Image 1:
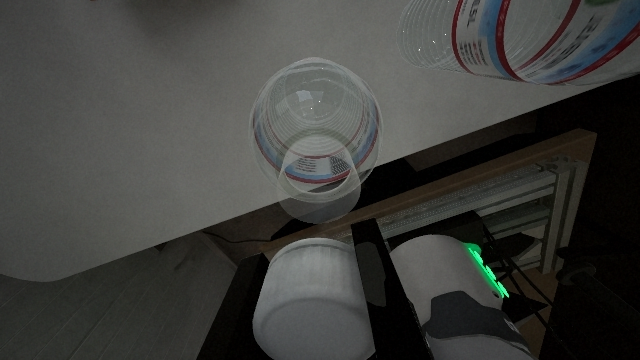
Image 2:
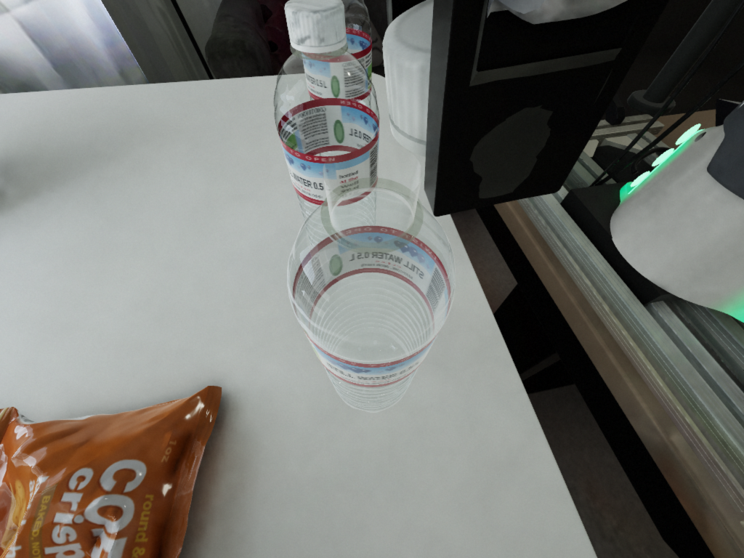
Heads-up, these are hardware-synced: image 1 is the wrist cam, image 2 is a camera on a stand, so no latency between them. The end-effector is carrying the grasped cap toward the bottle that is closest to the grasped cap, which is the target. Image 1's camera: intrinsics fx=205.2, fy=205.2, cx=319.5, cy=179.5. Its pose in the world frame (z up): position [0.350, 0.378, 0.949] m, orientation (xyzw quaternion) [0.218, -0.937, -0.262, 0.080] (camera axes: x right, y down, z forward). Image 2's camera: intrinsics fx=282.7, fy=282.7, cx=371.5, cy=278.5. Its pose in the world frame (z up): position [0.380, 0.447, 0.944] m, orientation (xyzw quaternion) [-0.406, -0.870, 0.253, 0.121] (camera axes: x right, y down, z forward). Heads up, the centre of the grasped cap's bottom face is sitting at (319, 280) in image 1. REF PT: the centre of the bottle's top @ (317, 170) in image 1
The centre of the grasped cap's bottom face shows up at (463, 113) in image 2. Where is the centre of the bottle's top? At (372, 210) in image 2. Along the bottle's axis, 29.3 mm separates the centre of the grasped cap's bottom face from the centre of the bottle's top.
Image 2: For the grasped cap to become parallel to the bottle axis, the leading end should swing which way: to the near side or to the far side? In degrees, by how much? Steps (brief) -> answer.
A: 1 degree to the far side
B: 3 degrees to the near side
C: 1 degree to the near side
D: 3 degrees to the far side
If it were straight, the grasped cap would be seen about 64° from end-on
It's seen about 61° from end-on
Its back end leans 64 - 61 = 3° to the near side, so its leading end points to the far side
So: B

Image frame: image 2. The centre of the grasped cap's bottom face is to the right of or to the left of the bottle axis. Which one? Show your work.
Leading end at (463, 113), bottle at (372, 210)
Gap along the axis ≈ 29.3 mm
Pushed straight on, it lands at (434, 221)
Its miss has a component of 63.1 px right
Scale that way ≈ 3.55 px/mm
Offset = 63.1 / 3.55 = 17.8 mm
So: Right

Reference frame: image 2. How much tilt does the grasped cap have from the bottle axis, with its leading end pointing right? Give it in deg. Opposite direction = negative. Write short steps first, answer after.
Leading end at (463, 113)
10 mm back along its center line: (470, 50)
If it were straight, that would be at (481, 48)
The difference has a component of 10.8 px left
At about 6.32 px/mm, that's 10.8 / 6.32 = 1.7 mm
Its back end leans asin(1.7 / 10) = 10° that way, so its leading end points right
So: 10

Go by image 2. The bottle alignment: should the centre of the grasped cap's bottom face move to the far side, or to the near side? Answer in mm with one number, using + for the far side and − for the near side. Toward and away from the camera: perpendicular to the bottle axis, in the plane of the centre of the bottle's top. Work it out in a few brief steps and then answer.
Image 2: leading end at (463, 113), bottle at (372, 210)
Image 1: leading end at (319, 280), bottle at (317, 170)
Let g be the gap along the axis, d the offset away from image 2's camera, and s the offset to the right in image 2
s ≈ 17.8 mm
In image 2 it looks 18.2 mm out along the axis: 0.72 g + 0.68 d - 0.1 s = 18.2
In image 1 it looks -1.2 mm across the axis (right is positive): 1.0 d + 0.03 s = -1.2
Solving: g = 29.4 mm, d = -1.7 mm
So: 1.7
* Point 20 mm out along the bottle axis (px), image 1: (319, 207)
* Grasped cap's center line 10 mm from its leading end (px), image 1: (318, 316)
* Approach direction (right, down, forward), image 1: [-0.03, -0.52, 0.85]
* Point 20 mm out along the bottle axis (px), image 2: (372, 144)
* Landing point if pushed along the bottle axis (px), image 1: (316, 210)
